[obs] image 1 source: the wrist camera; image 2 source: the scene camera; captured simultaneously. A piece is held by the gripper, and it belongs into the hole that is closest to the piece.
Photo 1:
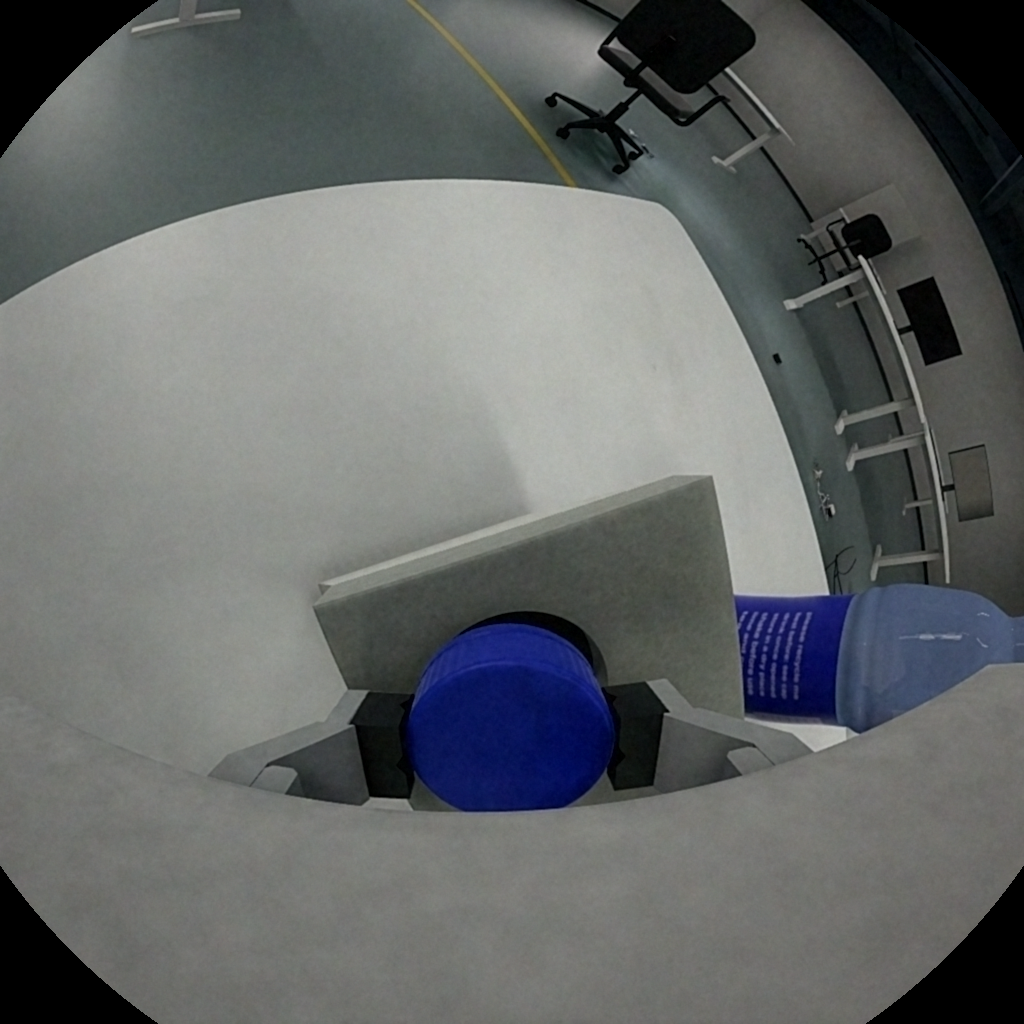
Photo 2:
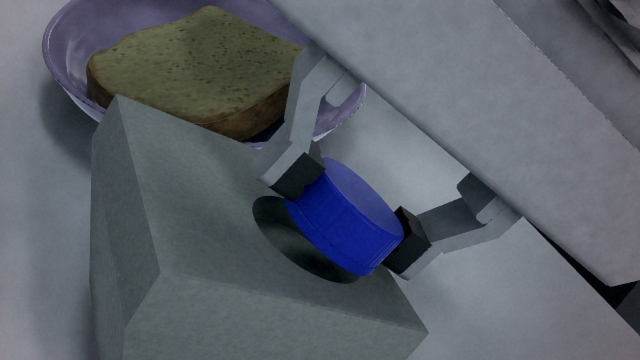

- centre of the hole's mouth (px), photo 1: (519, 698)
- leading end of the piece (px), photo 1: (508, 706)
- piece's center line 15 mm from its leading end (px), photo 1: (509, 744)
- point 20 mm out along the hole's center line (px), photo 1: (539, 745)
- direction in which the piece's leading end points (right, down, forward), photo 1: [-0.03, -0.08, 1.00]
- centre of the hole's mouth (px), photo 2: (308, 237)
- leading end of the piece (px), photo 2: (327, 231)
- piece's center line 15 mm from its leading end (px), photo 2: (357, 201)
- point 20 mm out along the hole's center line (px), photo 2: (340, 193)
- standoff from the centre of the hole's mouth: 6.2 mm
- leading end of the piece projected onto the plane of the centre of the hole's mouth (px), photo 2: (317, 245)
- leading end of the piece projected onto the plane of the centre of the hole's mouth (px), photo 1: (503, 693)
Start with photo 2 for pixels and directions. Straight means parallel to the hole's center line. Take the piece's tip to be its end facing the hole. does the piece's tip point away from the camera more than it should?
no
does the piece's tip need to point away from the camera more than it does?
yes
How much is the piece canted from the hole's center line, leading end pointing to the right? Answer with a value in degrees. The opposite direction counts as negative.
-7.6
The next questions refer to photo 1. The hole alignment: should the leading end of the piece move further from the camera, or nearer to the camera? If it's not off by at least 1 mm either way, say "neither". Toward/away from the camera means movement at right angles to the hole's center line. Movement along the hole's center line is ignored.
further
